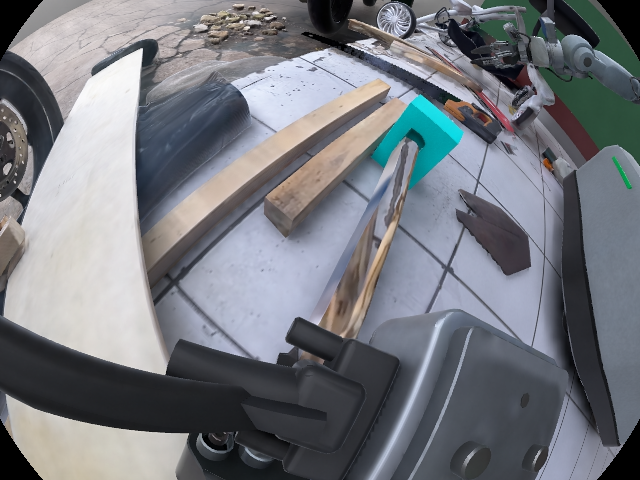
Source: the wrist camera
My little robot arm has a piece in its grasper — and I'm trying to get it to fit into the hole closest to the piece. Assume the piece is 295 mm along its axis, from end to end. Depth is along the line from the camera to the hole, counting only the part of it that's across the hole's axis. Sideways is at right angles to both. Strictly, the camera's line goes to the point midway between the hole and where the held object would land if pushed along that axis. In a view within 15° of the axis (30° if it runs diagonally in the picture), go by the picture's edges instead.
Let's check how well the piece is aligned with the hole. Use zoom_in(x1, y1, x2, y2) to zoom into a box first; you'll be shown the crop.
zoom_in(280, 70, 460, 250)
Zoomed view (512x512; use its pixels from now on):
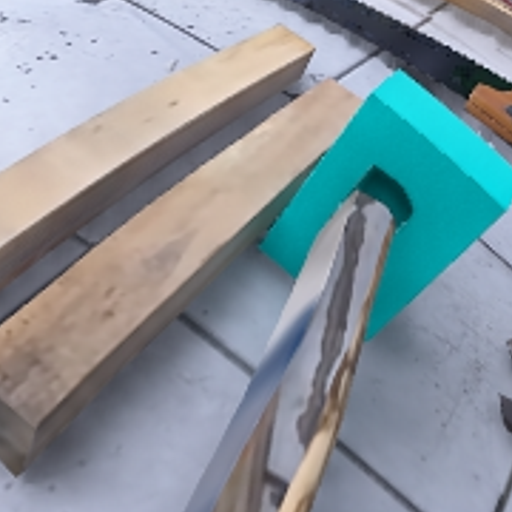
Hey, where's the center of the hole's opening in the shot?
x=372, y=212
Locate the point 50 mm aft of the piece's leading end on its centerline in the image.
x=324, y=322
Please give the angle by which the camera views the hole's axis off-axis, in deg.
33°
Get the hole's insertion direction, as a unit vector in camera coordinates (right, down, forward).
[0.59, -0.66, 0.46]
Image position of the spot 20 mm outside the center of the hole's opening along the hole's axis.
x=354, y=234
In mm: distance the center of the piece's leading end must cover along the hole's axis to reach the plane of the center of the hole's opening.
14.9 mm
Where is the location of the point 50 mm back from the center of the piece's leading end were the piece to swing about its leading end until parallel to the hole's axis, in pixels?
x=303, y=292
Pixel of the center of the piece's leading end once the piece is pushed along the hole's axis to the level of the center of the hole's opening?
x=371, y=211
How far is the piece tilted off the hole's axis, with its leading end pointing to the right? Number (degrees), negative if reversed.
-14
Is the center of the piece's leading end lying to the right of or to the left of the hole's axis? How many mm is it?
Left, 0.6 mm
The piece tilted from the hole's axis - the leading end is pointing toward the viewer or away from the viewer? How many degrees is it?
Toward, 7°
